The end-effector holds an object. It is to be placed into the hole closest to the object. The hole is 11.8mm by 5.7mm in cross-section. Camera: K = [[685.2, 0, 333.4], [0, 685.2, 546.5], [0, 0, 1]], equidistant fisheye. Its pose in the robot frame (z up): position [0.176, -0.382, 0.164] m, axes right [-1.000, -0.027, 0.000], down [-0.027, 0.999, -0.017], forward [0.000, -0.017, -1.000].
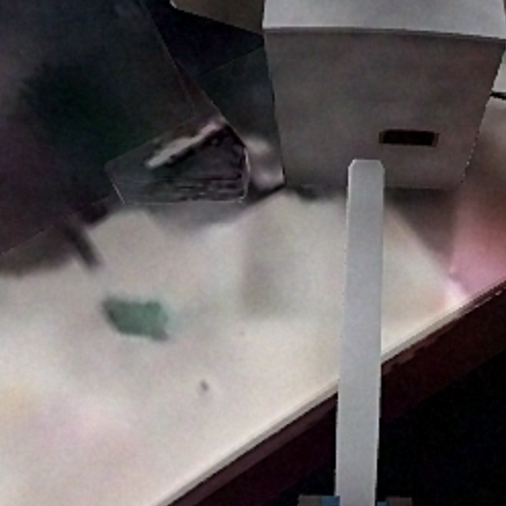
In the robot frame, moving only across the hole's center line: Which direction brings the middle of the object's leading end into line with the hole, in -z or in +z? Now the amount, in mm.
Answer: 1.9 mm -z
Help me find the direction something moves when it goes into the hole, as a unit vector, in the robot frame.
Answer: [0.01, -1.00, 0.00]
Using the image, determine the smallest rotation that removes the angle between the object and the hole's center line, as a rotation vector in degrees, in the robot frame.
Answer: [16, 0, 0]
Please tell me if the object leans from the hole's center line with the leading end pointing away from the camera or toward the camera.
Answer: toward
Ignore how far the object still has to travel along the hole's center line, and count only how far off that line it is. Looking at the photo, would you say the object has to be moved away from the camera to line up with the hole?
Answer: Yes
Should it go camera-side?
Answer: No.
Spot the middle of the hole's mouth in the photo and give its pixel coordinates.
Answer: (408, 137)
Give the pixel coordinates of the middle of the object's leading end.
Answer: (366, 160)
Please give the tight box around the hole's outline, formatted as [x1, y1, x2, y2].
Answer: [383, 130, 434, 145]
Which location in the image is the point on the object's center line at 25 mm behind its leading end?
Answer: (364, 263)
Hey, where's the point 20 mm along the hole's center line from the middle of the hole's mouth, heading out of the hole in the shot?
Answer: (410, 207)
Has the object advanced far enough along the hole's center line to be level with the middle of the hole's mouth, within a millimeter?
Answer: no
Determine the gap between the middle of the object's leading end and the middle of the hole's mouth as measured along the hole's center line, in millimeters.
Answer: 8.7
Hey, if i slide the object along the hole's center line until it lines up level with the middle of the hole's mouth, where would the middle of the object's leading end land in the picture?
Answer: (366, 131)
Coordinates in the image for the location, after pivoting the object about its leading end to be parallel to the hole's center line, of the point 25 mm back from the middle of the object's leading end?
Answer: (365, 254)
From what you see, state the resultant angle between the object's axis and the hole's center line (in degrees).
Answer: 16
